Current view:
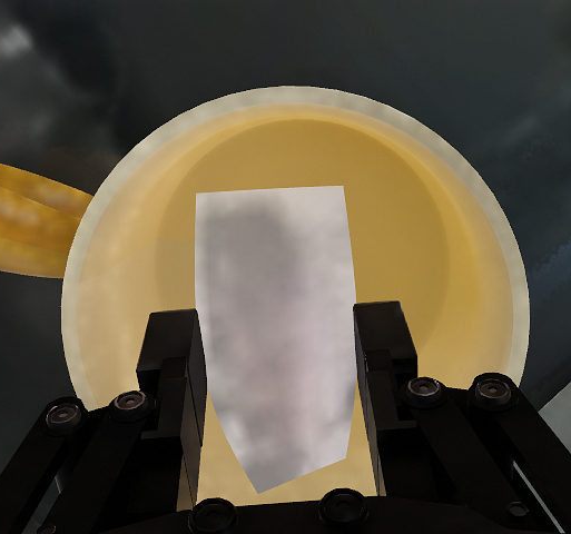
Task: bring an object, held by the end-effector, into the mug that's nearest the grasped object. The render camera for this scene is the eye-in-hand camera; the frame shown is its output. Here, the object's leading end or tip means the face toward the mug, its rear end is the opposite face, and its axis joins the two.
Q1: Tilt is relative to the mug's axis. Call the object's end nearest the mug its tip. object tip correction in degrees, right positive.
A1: 2
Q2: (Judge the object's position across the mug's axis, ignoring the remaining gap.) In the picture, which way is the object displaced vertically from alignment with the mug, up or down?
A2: Down
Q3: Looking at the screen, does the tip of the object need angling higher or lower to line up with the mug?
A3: Higher
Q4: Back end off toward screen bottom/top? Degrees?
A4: Toward screen top, 15°
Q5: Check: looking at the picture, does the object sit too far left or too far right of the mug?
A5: Too far left
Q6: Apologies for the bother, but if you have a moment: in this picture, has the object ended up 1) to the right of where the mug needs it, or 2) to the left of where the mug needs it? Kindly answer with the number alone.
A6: 2
